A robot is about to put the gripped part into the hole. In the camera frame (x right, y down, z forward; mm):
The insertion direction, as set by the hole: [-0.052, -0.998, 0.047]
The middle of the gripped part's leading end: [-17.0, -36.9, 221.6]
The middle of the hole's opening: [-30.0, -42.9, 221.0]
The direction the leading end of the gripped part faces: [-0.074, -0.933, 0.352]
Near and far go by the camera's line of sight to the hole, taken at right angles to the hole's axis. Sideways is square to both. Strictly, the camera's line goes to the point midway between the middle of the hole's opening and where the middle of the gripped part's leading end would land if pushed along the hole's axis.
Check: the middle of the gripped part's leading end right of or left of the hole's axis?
right

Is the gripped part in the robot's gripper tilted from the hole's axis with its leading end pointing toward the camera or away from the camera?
away

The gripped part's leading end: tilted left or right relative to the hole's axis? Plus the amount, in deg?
0 degrees
